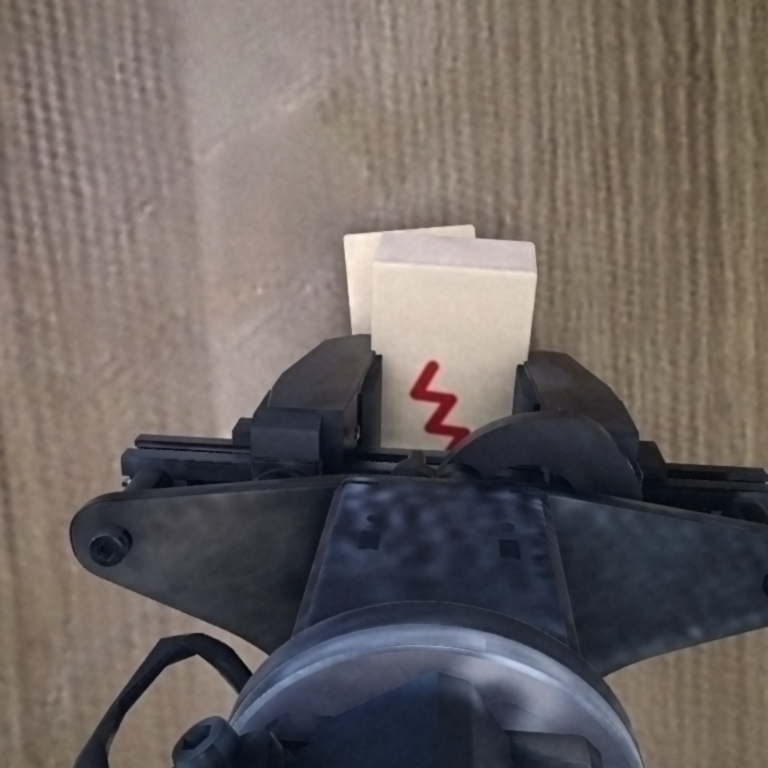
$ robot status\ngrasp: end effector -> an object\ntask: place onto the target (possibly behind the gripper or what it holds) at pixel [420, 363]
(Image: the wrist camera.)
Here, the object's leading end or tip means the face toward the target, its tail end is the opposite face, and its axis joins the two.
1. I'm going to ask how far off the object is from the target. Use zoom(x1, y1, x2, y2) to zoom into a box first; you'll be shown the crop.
zoom(220, 100, 690, 570)
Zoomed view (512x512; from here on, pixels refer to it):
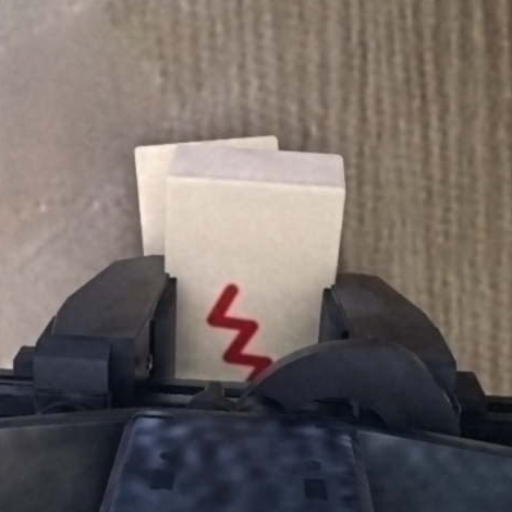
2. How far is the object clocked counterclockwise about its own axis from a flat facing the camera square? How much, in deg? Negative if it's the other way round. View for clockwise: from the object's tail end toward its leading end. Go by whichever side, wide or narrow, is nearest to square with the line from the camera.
2
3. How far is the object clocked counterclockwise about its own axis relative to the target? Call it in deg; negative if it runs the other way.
-9
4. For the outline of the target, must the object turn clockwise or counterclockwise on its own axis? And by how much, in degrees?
Counterclockwise, 9 degrees
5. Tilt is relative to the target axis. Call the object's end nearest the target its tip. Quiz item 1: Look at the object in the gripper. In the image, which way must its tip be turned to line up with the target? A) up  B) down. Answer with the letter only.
B
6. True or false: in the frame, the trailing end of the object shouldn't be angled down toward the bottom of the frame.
True
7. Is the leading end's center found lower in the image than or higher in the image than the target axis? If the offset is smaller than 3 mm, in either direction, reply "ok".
ok
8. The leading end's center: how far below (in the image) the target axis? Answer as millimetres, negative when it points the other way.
0.8
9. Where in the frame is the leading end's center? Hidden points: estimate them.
[249, 295]
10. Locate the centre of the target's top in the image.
[218, 286]
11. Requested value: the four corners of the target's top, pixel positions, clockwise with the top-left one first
[132, 145], [279, 131], [303, 426], [158, 437]
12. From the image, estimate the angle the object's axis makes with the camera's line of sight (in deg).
31 degrees
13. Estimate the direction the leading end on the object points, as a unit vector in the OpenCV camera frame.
[0.11, -0.52, 0.85]
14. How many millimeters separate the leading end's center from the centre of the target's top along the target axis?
Can't tell exactly when looking along the axis: roughly 4 to 25 mm. A side view would help.
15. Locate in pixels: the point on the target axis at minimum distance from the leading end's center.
[216, 290]
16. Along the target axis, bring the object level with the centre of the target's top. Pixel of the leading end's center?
[248, 291]
